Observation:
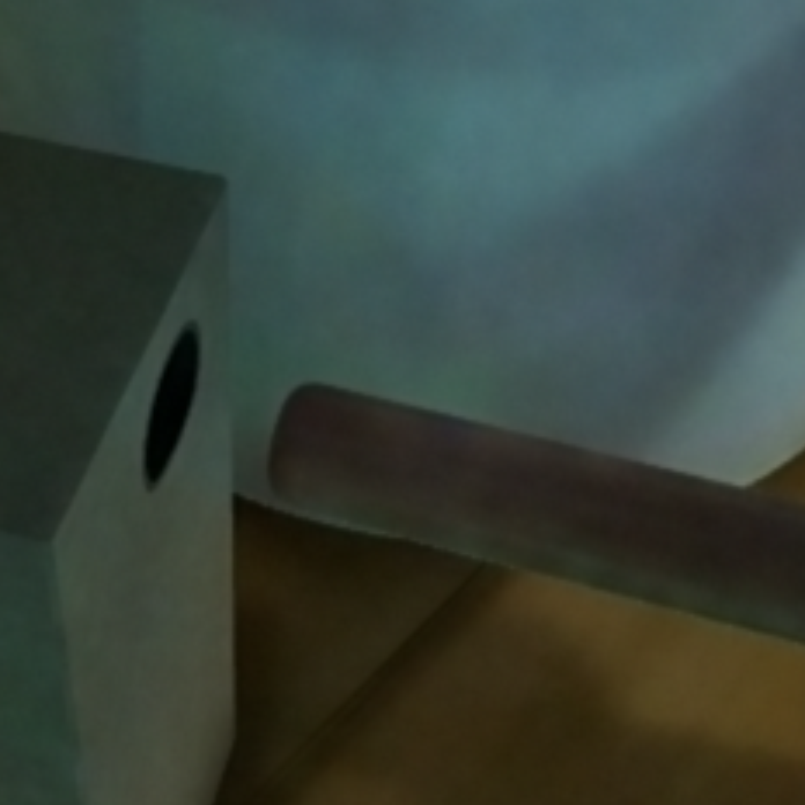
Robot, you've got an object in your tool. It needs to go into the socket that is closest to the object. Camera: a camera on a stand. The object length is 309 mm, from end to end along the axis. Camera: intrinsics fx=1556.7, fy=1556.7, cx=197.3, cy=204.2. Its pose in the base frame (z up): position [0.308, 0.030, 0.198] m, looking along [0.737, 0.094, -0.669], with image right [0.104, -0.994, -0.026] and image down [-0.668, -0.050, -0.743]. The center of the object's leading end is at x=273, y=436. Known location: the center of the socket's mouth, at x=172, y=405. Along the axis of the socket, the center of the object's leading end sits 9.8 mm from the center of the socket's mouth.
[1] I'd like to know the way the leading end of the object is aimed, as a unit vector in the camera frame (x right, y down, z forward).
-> [-0.96, -0.21, 0.16]
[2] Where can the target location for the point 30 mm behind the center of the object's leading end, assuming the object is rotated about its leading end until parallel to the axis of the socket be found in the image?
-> x=608, y=517
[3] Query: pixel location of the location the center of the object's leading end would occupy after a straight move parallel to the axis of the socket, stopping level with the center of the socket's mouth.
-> x=171, y=412
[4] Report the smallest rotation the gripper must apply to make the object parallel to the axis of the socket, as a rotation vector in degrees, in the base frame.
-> [-4, 1, -3]
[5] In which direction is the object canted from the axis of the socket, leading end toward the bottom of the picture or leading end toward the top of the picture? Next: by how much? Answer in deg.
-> up, 0.2 degrees
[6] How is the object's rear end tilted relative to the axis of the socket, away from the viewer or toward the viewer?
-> away
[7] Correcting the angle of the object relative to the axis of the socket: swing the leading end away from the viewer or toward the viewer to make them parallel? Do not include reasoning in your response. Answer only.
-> away
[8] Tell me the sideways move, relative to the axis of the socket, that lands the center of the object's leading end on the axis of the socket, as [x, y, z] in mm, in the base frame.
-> [0.5, -0.1, 0.3]
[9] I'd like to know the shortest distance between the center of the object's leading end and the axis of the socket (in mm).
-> 0.6 mm
